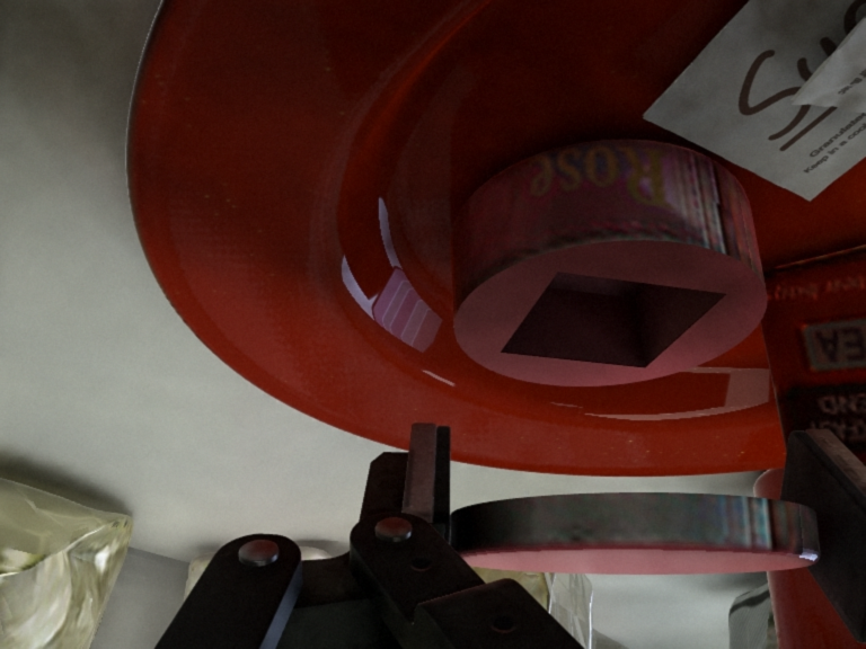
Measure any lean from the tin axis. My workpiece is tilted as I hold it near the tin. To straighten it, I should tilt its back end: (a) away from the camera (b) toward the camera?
b

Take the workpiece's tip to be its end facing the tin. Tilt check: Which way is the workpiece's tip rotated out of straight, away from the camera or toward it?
The tip is rotated 7.8° toward the camera.

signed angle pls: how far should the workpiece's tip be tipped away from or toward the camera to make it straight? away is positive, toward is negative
+7.8°

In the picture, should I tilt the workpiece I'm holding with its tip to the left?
Yes

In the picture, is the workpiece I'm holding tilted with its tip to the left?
No

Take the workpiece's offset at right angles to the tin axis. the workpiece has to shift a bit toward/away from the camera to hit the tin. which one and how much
away, 3.8 mm

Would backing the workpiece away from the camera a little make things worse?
No

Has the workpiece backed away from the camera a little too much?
No
